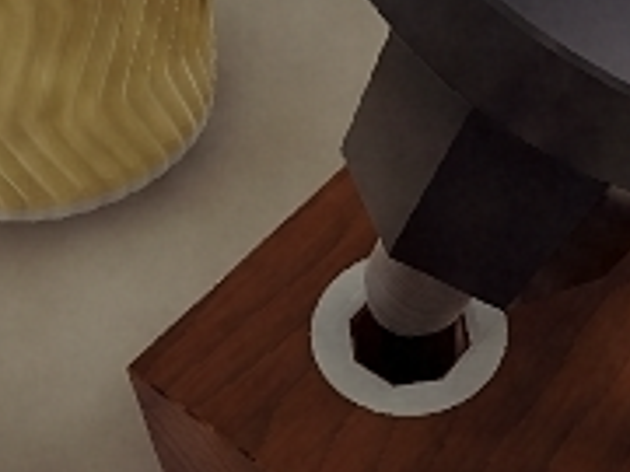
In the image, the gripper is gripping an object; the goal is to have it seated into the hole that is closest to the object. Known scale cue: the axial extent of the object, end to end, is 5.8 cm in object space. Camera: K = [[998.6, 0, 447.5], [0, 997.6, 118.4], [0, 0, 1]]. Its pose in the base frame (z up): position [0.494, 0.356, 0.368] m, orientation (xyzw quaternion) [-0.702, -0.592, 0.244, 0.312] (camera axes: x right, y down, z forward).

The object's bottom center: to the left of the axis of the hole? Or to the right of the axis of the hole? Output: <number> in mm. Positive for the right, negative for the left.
0
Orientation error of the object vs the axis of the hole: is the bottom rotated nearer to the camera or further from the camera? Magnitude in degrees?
11° further
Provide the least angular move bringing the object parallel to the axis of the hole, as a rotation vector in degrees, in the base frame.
[14, -13, 0]
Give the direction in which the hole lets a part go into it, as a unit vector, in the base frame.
[0.00, 0.00, -1.00]
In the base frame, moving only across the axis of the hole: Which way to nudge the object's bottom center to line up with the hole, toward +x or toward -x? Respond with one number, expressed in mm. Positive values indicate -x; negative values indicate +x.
2
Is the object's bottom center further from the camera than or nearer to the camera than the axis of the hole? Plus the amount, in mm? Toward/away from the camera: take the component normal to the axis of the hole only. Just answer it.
2 mm nearer
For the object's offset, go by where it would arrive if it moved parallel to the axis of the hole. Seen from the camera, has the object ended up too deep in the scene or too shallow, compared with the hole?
Too shallow
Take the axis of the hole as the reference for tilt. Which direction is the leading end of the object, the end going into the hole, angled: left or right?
left
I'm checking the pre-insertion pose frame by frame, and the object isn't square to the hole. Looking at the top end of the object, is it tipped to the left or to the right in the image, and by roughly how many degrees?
To the right, about 16°
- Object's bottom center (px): [404, 301]
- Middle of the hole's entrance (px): [409, 327]
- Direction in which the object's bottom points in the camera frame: [-0.31, 0.56, 0.77]
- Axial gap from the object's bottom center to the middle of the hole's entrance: 7 mm
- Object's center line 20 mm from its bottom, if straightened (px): [403, 155]
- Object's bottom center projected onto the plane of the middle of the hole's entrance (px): [404, 341]
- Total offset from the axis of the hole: 2 mm
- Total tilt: 19°
